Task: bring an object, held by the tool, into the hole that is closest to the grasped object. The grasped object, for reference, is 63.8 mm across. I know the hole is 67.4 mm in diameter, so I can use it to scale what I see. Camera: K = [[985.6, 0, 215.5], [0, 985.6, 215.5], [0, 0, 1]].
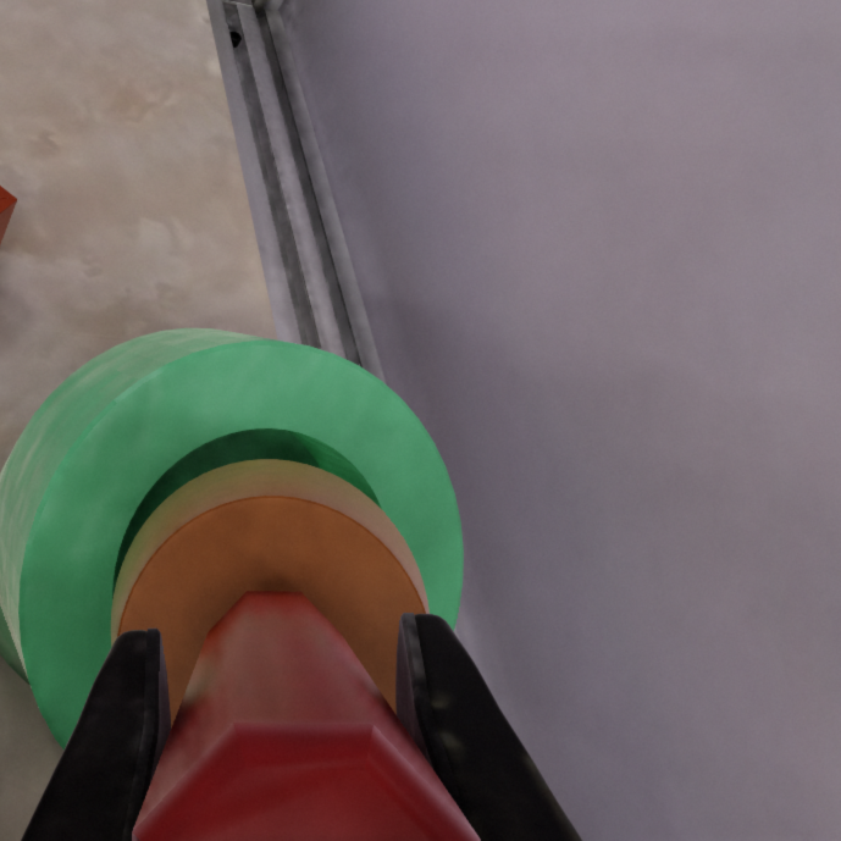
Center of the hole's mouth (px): [259, 580]
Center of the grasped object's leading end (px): [269, 623]
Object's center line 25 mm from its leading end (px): [271, 639]
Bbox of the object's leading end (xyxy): [111, 460, 430, 802]
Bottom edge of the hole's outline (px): [260, 734]
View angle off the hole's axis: 27 degrees
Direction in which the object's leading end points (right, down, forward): [0.04, 0.28, 0.96]

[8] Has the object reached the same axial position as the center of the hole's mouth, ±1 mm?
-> No
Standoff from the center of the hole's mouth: 22.6 mm
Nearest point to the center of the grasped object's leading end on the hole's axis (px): [300, 614]
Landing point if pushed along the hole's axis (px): [230, 588]

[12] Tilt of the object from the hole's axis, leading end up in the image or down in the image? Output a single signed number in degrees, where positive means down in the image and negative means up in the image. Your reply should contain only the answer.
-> 14

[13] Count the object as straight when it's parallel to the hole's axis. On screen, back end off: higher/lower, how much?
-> Higher, 14°

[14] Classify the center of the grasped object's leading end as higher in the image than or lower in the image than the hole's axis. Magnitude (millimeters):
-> 1.0 mm lower

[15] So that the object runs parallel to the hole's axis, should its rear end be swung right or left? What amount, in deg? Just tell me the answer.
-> 21 degrees right

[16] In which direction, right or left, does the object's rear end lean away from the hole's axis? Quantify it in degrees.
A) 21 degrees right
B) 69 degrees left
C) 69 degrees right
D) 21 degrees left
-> D
